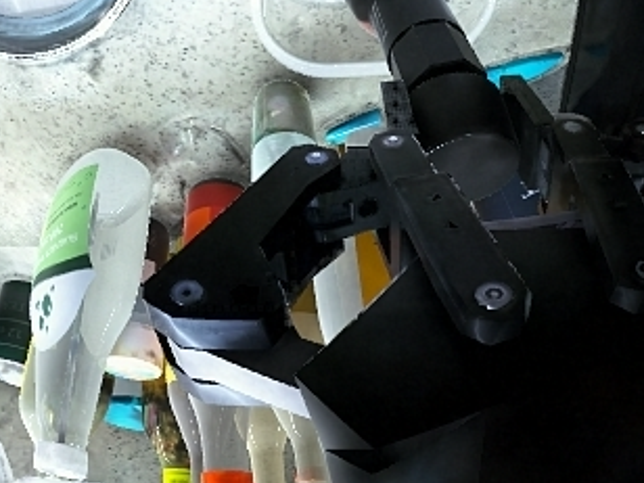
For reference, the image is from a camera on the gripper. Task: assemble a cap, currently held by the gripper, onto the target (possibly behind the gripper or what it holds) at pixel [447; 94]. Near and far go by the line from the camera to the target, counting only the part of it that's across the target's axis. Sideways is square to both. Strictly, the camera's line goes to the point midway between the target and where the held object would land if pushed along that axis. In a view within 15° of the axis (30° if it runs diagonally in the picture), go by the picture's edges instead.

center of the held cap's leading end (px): (451, 112)
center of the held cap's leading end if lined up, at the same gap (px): (450, 101)
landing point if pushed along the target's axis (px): (448, 105)
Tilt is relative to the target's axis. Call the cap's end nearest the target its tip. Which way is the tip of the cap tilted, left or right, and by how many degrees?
Right, 7 degrees
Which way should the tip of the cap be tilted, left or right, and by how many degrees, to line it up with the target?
Left, 7 degrees
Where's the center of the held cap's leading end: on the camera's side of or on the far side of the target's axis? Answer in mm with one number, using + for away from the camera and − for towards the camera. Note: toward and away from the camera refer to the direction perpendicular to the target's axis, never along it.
+4.7
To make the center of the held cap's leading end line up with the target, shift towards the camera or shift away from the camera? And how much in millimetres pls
towards, 4.7 mm
